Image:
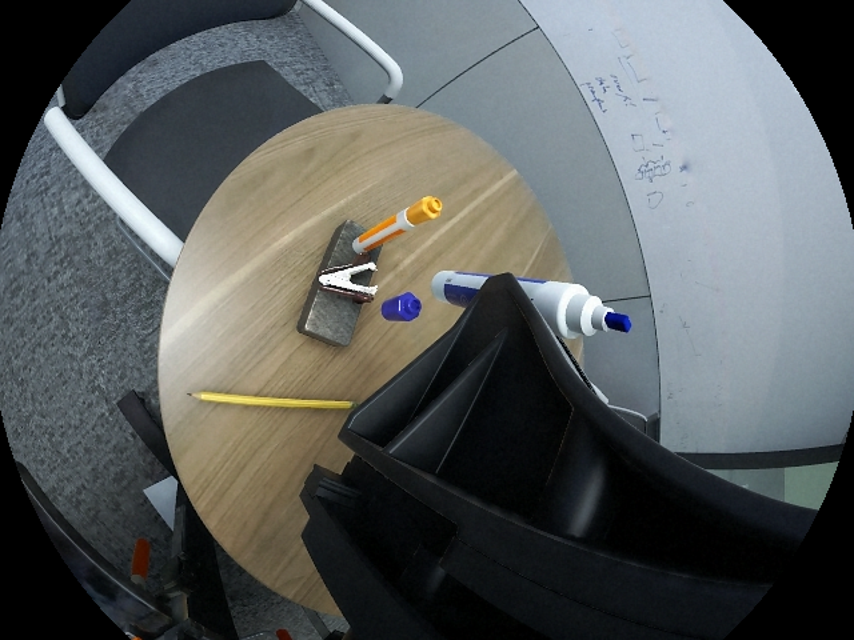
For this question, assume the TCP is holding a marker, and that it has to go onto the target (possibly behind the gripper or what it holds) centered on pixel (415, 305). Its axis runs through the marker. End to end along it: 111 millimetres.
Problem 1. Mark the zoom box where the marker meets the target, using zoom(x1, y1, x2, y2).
zoom(340, 200, 510, 370)
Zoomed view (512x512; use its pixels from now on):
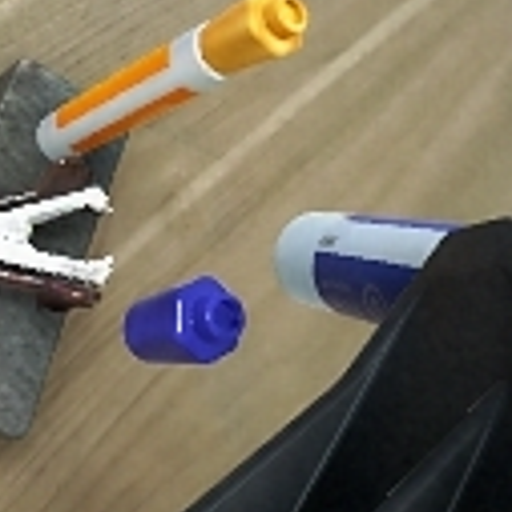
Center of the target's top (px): (227, 316)
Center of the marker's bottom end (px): (315, 258)
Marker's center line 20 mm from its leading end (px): (369, 268)
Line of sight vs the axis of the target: 40°
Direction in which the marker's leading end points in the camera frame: [-0.40, -0.18, 0.90]
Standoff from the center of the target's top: 30.5 mm
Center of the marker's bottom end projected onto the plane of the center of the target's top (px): (214, 282)
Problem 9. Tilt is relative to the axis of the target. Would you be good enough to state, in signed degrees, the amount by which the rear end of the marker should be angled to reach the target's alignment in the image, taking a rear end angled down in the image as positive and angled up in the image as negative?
-11°
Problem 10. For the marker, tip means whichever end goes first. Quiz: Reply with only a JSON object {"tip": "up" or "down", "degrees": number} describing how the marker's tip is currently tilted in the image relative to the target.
{"tip": "up", "degrees": 11}
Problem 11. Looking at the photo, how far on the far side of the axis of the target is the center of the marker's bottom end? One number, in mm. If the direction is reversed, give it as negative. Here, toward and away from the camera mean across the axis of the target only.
-1.6
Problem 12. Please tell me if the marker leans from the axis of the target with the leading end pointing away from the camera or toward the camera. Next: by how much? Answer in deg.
Away, 20°
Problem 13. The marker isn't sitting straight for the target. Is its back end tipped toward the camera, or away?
Toward
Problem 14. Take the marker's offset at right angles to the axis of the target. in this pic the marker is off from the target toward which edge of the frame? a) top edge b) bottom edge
a
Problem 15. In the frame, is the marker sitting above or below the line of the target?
Above
